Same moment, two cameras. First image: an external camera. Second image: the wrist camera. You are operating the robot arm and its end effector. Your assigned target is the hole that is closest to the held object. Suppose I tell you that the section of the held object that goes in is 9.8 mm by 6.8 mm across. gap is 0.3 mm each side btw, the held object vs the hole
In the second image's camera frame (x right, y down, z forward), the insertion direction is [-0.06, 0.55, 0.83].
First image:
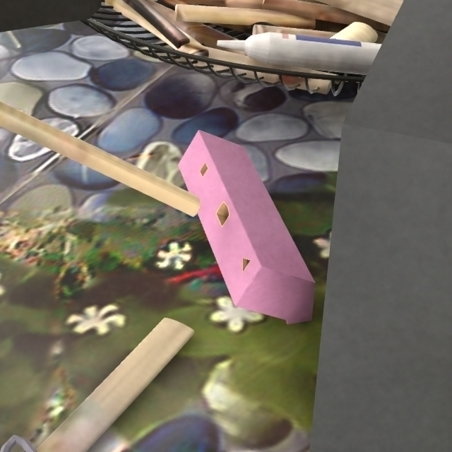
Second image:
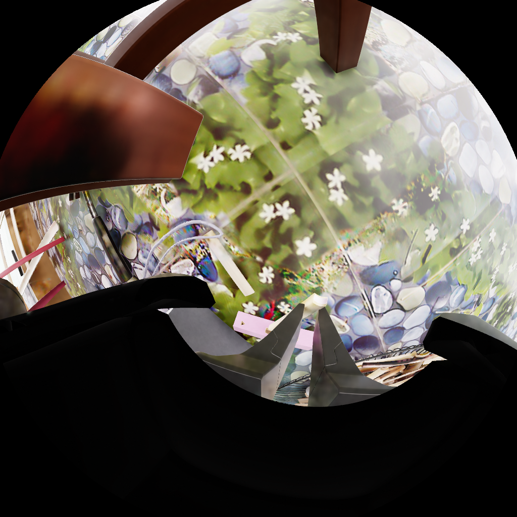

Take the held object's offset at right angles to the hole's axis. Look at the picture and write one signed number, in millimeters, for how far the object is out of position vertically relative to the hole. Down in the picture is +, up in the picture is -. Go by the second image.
-1.1 mm
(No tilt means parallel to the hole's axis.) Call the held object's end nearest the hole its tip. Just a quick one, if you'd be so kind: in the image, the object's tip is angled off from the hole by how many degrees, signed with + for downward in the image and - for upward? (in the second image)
-6°
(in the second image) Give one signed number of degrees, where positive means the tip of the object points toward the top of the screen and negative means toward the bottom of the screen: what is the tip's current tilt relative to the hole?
6
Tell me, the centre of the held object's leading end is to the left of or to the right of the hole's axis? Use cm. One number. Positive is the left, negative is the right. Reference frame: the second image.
-0.20
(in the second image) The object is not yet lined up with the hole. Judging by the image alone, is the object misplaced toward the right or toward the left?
Toward the right
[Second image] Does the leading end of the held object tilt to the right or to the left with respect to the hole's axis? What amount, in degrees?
left, 4°
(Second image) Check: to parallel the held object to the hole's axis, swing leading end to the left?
no
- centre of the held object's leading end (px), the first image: (196, 206)
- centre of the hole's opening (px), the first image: (223, 213)
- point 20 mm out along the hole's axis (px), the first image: (185, 200)
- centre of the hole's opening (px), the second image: (269, 331)
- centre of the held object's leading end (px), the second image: (272, 328)
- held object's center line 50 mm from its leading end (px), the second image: (282, 322)
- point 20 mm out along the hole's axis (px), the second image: (271, 328)
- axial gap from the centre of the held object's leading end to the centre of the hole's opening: 1.26 cm
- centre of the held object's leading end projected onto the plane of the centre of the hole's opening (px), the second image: (271, 330)
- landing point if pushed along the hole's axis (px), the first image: (220, 214)
